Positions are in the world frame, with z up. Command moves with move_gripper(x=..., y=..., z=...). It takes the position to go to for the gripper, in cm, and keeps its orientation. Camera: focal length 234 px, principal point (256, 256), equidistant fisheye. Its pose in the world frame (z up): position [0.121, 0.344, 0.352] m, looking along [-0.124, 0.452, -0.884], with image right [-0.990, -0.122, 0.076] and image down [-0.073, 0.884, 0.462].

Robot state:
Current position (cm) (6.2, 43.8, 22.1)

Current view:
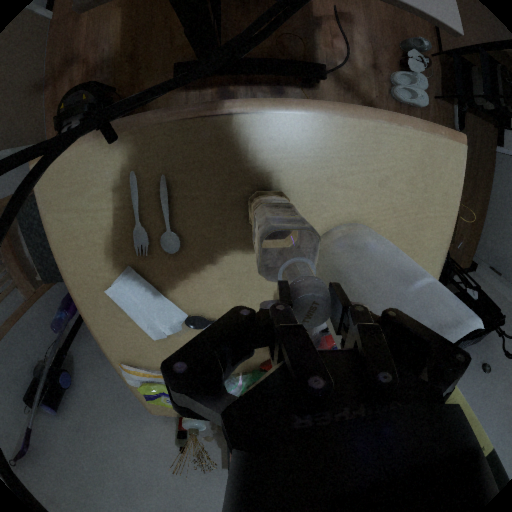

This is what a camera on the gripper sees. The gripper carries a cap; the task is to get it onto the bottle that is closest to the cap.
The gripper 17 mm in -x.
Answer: move_gripper(x=4.5, y=43.8, z=22.1)
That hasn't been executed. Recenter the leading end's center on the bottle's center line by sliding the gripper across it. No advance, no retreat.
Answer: move_gripper(x=6.4, y=43.8, z=22.1)
